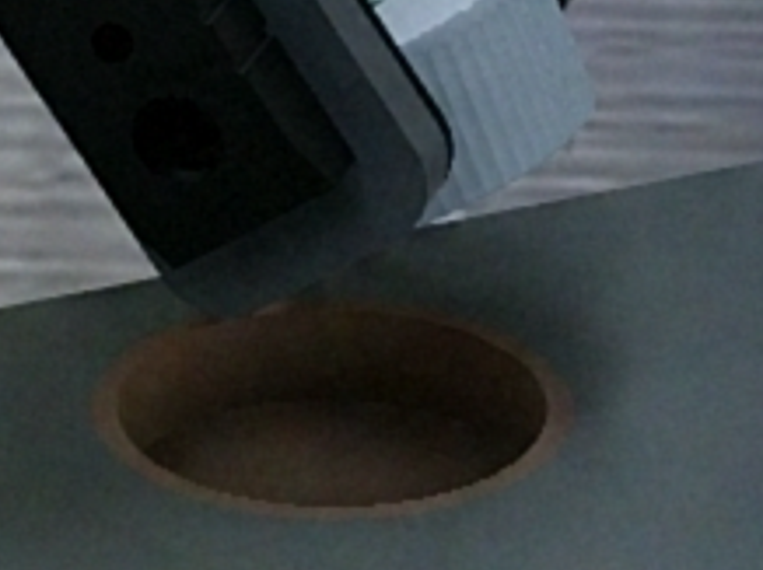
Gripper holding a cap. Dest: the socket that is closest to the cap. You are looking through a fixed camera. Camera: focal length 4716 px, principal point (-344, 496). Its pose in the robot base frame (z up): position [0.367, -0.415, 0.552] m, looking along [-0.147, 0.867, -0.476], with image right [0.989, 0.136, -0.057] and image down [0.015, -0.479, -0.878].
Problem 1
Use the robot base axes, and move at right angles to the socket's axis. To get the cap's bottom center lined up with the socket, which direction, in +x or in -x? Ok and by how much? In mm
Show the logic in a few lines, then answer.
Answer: Move right ≈ -4.4 mm, along [1.00, 0.00, 0.00]
Move away from the camera ≈ -5.7 mm, along [0.00, 1.00, 0.00]
x: -4.4 × 1.0 + -5.7 × 0.0 = -4.4 mm
Answer: -x, 4.4 mm
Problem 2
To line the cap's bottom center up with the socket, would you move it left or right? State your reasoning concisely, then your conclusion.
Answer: Bottom at (393, 170), socket at (330, 404)
Gap along the axis ≈ 16.5 mm
Pushed straight in, it lands at (390, 370)
Its miss has a component of 59.1 px right
Scale that way ≈ 13.54 px/mm
Offset = 59.1 / 13.54 = 4.4 mm
Answer: left
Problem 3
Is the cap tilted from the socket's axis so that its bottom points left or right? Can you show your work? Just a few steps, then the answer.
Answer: Bottom at (393, 170)
10 mm back along its center line: (347, 47)
If it were straight, that would be at (396, 44)
The difference has a component of 49.0 px left
At about 13.92 px/mm, that's 49.0 / 13.92 = 3.5 mm
Its back end leans asin(3.5 / 10) = 20° that way, so its bottom points right
Answer: right
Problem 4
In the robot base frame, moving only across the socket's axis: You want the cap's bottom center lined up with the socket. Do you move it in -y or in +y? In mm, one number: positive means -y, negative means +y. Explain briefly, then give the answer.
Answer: Move right ≈ -4.4 mm, along [1.00, 0.00, 0.00]
Move away from the camera ≈ -5.7 mm, along [0.00, 1.00, 0.00]
y: -4.4 × 0.0 + -5.7 × 1.0 = -5.7 mm
Answer: 5.7
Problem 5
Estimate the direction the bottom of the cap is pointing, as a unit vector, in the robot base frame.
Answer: [0.35, -0.11, -0.93]
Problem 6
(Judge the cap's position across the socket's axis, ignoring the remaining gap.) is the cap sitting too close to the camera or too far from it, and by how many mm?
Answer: too far from the camera, 5.7 mm
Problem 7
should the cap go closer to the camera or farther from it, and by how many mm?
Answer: closer to the camera, 5.7 mm
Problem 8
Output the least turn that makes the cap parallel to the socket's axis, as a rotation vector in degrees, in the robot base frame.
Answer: [6, 21, 0]
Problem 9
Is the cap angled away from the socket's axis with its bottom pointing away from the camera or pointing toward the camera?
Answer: toward
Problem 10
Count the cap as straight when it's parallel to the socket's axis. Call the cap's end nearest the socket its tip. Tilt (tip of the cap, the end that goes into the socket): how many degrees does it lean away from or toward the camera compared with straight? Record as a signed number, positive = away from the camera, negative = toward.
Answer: -7°
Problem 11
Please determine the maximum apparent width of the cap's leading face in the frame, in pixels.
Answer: 427 px
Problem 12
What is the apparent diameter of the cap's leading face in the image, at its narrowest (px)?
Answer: 123 px
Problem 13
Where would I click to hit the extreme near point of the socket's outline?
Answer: (327, 507)
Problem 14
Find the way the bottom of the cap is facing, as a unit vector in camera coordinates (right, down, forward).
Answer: [0.39, 0.87, 0.30]
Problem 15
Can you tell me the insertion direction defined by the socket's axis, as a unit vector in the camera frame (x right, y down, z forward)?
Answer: [0.06, 0.88, 0.48]
